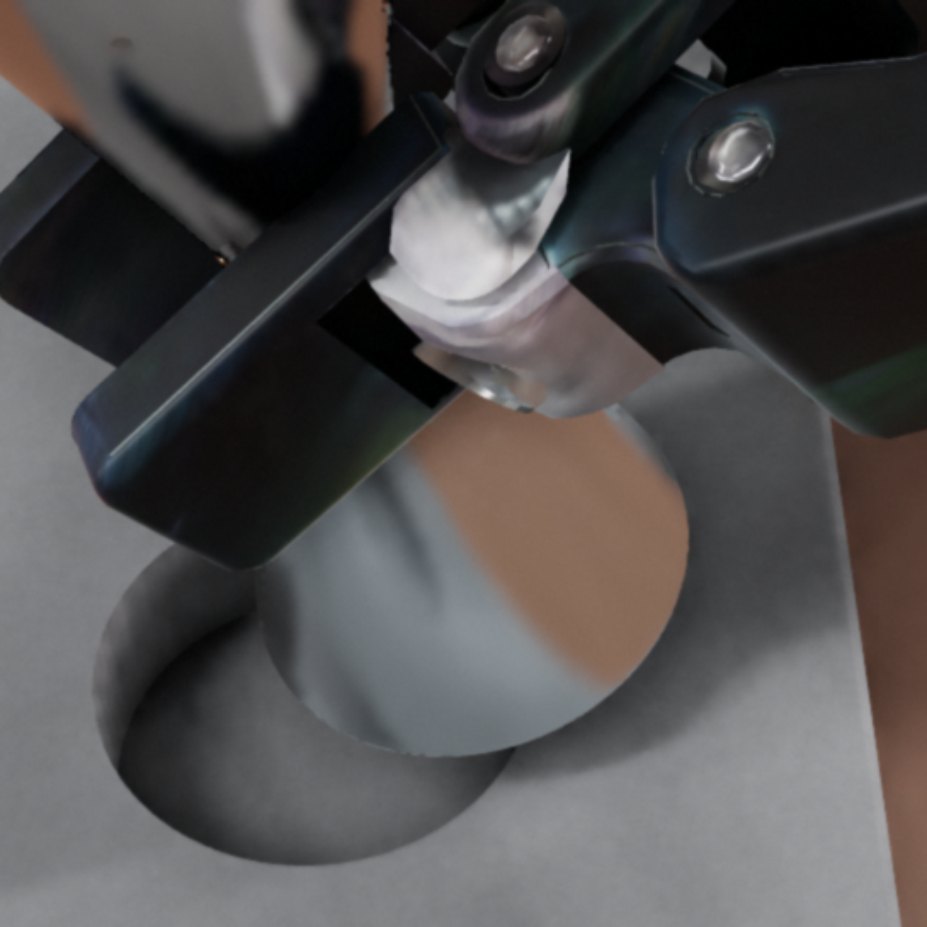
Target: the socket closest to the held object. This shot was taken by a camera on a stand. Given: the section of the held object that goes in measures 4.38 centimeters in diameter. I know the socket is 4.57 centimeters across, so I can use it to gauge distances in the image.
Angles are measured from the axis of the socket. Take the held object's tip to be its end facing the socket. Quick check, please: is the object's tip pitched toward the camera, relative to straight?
No
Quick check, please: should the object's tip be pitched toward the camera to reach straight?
Yes
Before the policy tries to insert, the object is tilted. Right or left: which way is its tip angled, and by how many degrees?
Right, 13.1 degrees
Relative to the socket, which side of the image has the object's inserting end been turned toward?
Right
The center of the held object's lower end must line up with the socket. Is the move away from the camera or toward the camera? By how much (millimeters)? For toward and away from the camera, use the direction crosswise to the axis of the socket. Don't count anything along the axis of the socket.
Toward, 4.8 mm
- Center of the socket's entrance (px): (310, 671)
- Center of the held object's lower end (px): (466, 559)
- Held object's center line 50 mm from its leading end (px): (324, 254)
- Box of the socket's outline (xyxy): [92, 497, 534, 865]
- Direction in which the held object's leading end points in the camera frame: [0.34, 0.46, 0.82]
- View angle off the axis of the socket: 34.0°
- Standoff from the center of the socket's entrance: 11.0 mm
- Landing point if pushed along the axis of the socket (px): (467, 622)
